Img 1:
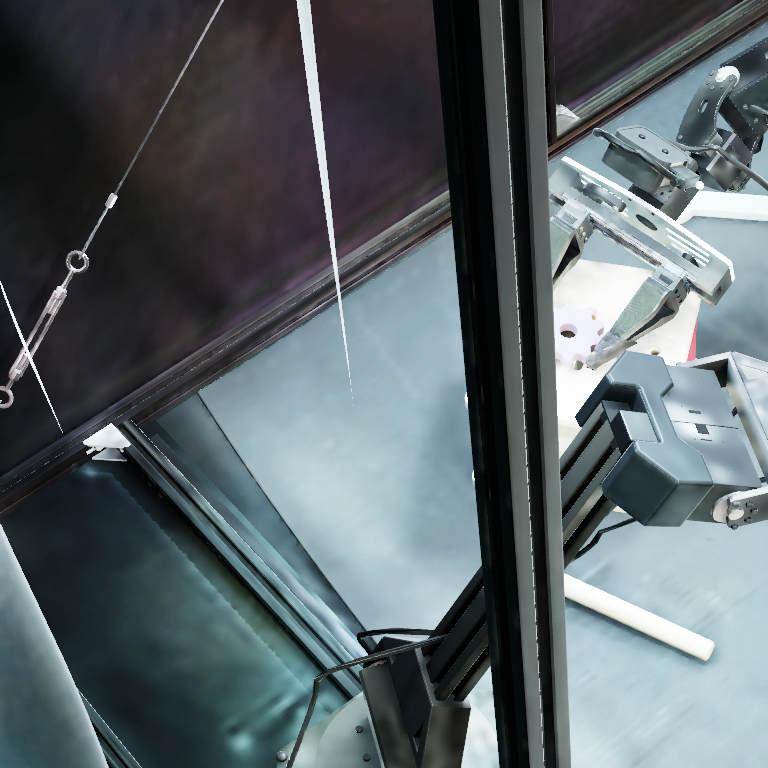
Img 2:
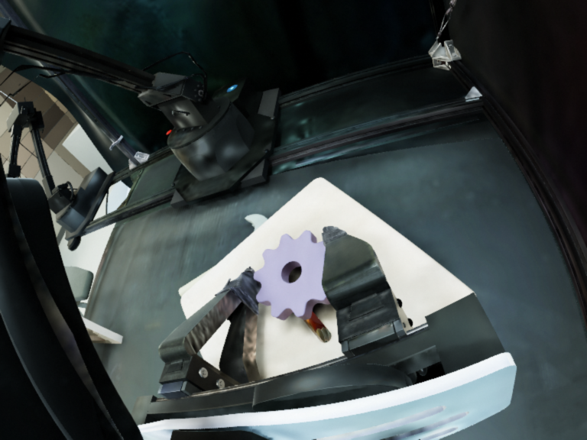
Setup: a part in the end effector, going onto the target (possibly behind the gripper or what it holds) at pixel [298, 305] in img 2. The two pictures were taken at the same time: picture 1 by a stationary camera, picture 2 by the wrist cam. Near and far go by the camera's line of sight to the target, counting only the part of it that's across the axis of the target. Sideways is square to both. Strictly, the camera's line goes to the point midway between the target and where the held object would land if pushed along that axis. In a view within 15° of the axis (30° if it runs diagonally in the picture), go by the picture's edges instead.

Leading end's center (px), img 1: (567, 337)
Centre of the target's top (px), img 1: (585, 338)
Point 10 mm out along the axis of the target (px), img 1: (585, 330)
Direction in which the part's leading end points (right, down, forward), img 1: [-0.03, 0.58, 0.81]
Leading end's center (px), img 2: (298, 277)
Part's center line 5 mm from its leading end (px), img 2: (294, 274)
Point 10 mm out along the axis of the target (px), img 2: (291, 300)
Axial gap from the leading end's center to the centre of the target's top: 9.9 mm
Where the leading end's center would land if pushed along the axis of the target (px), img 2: (304, 283)
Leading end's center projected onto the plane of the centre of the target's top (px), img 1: (567, 345)
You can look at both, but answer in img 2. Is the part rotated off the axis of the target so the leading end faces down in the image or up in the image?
Up
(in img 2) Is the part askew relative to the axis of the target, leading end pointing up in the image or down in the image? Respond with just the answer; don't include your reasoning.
Up
